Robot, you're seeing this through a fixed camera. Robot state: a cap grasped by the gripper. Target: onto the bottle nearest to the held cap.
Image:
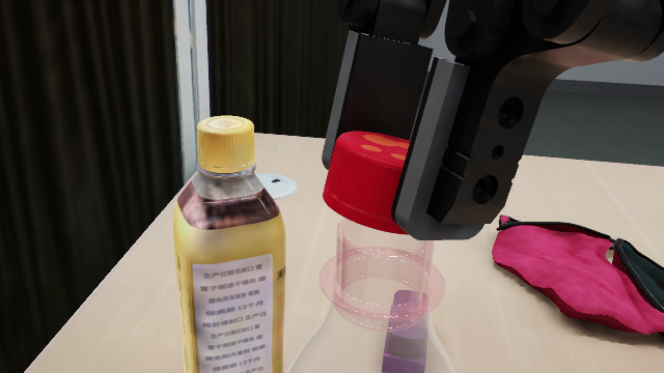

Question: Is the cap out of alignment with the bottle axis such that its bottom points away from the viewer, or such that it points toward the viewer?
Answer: Toward
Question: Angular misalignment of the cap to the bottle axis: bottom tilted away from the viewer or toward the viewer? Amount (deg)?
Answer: 7° toward
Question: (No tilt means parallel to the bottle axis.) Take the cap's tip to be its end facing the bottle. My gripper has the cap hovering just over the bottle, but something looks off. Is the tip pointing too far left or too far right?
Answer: Too far left.
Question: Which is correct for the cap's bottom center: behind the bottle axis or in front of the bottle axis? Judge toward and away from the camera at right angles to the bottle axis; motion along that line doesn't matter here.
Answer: In front
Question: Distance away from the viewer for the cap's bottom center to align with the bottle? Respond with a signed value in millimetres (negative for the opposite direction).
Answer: +1.2
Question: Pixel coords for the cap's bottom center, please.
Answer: [380, 208]
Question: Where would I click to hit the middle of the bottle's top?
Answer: [385, 230]
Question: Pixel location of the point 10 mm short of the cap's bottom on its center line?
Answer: [390, 171]
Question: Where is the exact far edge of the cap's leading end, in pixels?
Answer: [381, 190]
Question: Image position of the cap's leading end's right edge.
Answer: [438, 223]
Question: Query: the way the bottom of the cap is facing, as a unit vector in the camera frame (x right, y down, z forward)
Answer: [-0.23, 0.92, 0.31]
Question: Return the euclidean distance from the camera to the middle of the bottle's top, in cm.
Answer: 14.5 cm
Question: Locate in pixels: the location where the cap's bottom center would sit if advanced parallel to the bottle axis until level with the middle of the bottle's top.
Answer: [377, 231]
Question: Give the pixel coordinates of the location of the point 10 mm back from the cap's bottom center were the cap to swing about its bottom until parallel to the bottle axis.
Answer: [383, 171]
